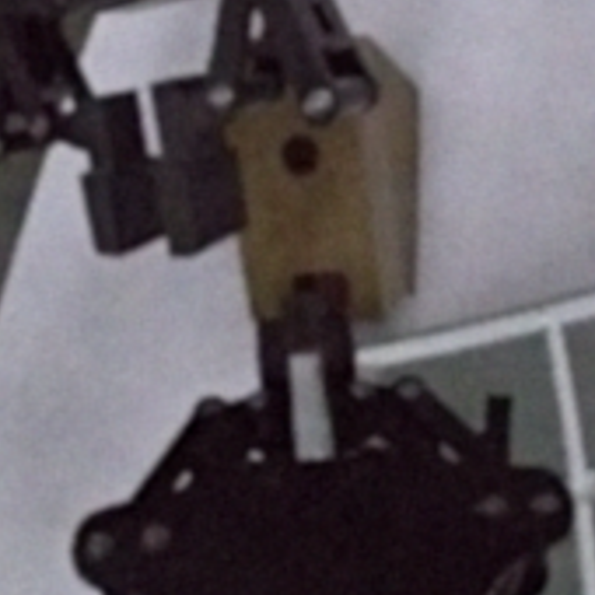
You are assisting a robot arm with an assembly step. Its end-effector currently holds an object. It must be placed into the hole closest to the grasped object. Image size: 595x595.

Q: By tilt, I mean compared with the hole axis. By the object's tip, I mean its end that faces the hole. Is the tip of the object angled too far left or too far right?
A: Too far left
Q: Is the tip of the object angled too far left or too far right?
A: Too far left
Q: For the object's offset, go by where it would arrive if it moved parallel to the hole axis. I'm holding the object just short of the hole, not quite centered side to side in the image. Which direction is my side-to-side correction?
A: Rightward.
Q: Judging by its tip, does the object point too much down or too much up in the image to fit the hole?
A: up
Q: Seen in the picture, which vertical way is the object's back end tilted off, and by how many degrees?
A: Down, 4°
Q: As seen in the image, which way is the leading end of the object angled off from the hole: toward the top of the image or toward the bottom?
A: top
